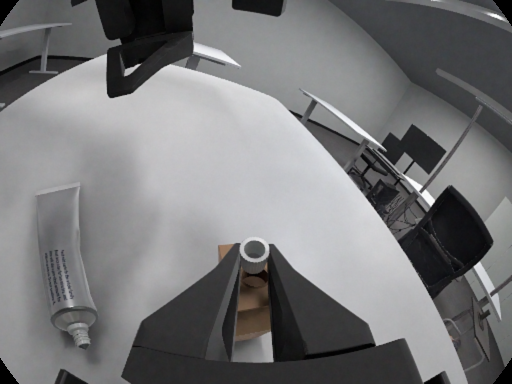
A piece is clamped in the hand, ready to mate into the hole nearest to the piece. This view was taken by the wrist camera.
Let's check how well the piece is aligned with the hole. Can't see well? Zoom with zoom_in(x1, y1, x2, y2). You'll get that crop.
zoom_in(200, 220, 300, 320)
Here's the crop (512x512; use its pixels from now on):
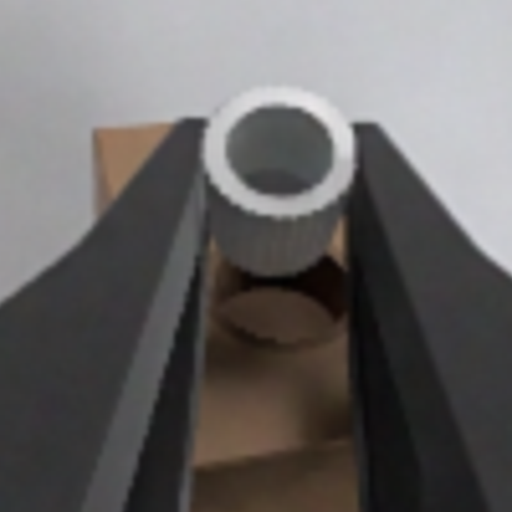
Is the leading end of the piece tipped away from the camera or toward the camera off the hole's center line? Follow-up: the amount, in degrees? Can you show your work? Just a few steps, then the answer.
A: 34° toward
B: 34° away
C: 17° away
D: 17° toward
If it were straight, the piece would be seen about 45° from end-on
It's seen about 28° from end-on
Its back end leans 45 - 28 = 17° toward the camera, so its leading end points away from the camera
Answer: C
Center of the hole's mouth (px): (281, 287)
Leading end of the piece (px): (271, 223)
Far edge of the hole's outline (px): (287, 238)
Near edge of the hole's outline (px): (274, 340)
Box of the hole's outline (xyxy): [212, 238, 351, 340]
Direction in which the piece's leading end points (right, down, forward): [-0.07, 0.73, 0.68]
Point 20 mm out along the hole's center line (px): (299, 165)
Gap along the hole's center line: 10.4 mm
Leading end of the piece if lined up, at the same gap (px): (290, 227)
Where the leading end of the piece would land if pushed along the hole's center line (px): (263, 283)
